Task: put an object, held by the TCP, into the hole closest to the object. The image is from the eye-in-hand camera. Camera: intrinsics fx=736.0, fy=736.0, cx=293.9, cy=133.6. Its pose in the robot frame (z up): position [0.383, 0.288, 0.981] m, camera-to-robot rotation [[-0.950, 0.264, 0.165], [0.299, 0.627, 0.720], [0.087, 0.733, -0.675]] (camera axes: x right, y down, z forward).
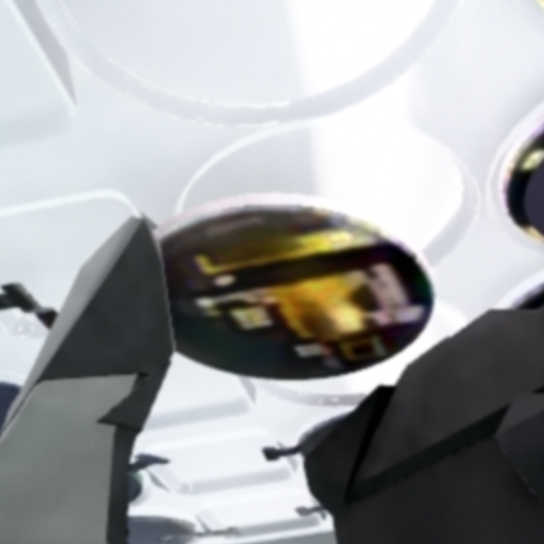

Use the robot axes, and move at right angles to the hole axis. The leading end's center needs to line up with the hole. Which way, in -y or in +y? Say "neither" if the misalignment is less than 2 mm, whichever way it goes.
+y
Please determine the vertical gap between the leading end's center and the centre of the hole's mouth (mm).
11 mm
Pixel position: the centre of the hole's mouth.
(325, 227)
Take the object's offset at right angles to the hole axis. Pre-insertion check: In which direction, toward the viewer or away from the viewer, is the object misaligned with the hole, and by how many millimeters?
Toward the viewer, 1 mm
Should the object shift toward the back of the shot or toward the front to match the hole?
Toward the back
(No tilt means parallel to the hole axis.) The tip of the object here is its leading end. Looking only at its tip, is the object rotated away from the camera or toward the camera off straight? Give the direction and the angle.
Away from the camera, 4°
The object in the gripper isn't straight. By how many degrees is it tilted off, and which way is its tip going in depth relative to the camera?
4°, tip away from the camera
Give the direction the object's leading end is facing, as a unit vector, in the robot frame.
[-0.10, 0.09, -0.99]
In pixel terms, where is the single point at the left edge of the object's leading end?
(135, 292)
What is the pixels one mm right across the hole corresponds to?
6.1
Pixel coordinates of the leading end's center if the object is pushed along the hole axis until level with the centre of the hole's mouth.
(276, 229)
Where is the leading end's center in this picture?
(282, 289)
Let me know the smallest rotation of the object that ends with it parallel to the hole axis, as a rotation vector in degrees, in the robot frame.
[-5, -6, 0]
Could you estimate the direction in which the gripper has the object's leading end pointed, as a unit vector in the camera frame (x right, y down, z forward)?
[0.03, -0.69, 0.72]
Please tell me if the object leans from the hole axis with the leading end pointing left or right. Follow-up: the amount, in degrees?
Right, 7°
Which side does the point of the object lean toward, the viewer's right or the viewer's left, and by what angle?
The viewer's right, 7°
